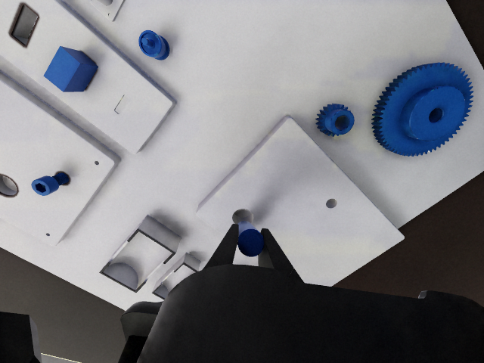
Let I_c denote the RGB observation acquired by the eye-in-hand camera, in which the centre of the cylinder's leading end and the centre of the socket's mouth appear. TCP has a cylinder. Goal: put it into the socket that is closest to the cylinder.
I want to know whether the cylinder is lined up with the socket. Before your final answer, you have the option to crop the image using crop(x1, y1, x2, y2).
crop(180, 170, 320, 310)
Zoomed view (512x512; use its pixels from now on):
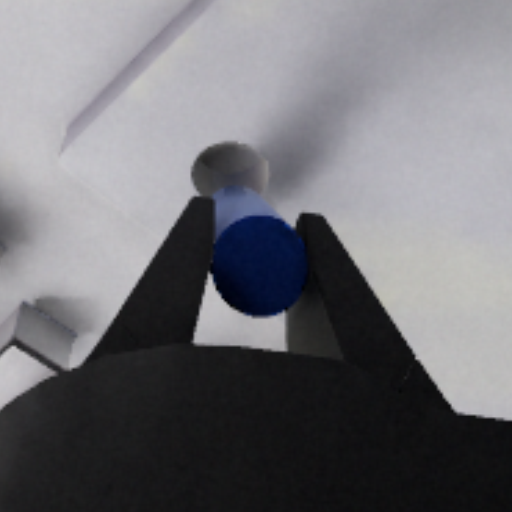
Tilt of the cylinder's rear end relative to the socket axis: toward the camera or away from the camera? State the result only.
Toward
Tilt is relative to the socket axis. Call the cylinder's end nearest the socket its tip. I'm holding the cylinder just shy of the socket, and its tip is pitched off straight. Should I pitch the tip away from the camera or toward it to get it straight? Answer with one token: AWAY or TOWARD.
TOWARD
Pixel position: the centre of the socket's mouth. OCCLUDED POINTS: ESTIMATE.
[230, 174]
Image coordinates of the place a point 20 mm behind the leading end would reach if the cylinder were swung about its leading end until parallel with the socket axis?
[237, 284]
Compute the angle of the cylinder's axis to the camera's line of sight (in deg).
9
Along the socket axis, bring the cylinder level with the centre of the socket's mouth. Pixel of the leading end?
[235, 198]
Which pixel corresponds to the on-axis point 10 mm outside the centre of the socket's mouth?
[230, 200]
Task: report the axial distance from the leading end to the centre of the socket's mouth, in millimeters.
9
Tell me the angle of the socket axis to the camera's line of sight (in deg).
33
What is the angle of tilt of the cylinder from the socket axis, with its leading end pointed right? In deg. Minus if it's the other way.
-4
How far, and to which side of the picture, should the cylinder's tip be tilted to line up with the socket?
4° to the right
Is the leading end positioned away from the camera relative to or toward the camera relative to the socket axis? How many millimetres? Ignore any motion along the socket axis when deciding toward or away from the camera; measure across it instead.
6 mm away
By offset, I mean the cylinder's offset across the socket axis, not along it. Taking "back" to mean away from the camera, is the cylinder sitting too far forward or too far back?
too far back
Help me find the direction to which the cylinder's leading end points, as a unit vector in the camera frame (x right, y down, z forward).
[-0.07, 0.09, 0.99]
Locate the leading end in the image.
[236, 222]
